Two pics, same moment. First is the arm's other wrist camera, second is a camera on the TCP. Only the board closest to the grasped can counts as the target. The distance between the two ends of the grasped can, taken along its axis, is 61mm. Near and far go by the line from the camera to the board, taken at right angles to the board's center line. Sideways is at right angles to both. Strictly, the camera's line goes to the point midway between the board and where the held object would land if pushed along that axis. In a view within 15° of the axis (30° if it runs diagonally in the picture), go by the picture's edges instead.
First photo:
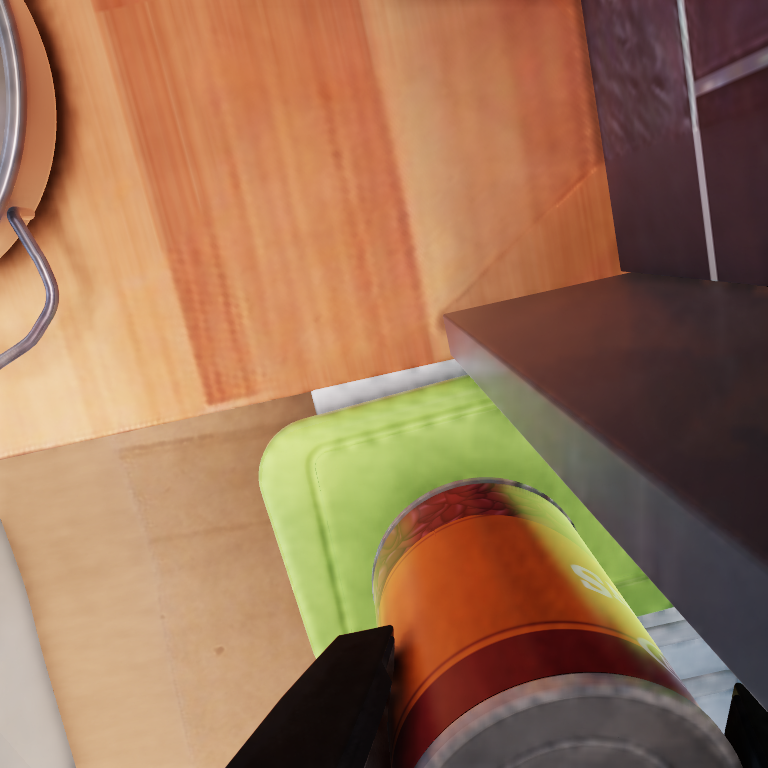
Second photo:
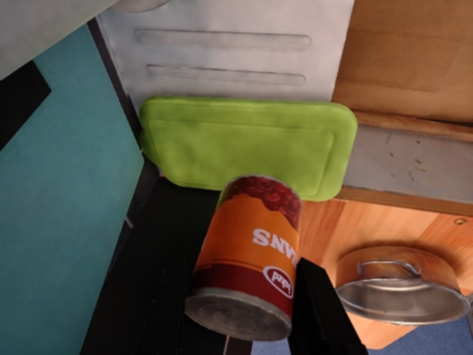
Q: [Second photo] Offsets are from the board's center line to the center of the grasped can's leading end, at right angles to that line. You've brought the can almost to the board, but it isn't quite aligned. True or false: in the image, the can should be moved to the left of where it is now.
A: True
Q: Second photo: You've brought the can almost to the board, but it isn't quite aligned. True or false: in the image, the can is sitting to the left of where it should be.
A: False
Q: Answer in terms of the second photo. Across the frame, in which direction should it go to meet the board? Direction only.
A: left
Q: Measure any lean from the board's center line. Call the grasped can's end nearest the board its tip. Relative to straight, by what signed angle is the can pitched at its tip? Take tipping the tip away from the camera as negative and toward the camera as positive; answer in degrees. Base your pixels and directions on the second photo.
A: -4°
